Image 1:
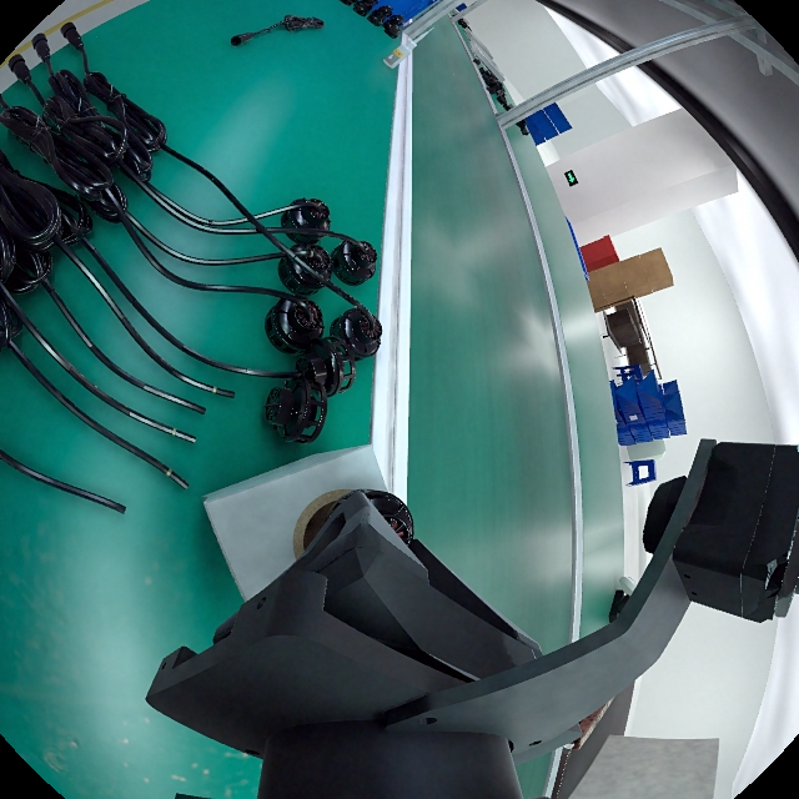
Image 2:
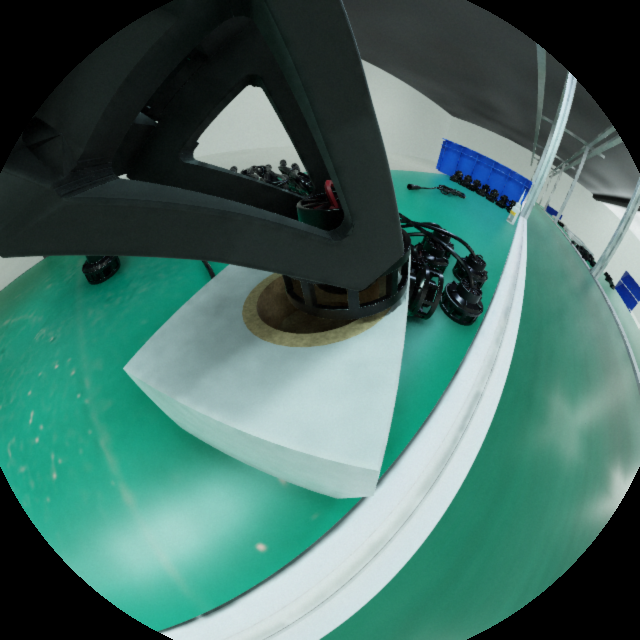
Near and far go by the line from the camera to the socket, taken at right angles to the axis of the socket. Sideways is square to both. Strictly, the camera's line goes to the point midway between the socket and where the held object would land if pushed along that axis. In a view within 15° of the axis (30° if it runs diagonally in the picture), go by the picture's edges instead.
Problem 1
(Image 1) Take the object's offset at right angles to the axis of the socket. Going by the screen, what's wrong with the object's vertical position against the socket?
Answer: It's high

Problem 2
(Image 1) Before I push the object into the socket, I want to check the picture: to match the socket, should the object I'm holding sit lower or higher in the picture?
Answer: lower

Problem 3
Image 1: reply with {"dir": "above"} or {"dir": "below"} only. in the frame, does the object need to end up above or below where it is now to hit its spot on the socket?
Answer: {"dir": "below"}

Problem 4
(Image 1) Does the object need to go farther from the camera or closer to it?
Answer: Closer to the camera, by 3.7 mm.

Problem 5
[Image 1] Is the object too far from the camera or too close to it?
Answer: Too far from the camera, by 3.7 mm.

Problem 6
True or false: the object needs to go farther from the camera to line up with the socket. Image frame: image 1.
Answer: False

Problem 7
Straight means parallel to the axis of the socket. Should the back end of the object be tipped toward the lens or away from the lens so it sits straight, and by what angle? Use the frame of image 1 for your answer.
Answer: Toward the lens, 3°

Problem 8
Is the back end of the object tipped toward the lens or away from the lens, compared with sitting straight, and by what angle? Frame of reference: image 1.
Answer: Away from the lens, 3°

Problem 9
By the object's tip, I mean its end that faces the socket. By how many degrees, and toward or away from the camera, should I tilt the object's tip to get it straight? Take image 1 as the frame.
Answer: 3 degrees, away from the camera.
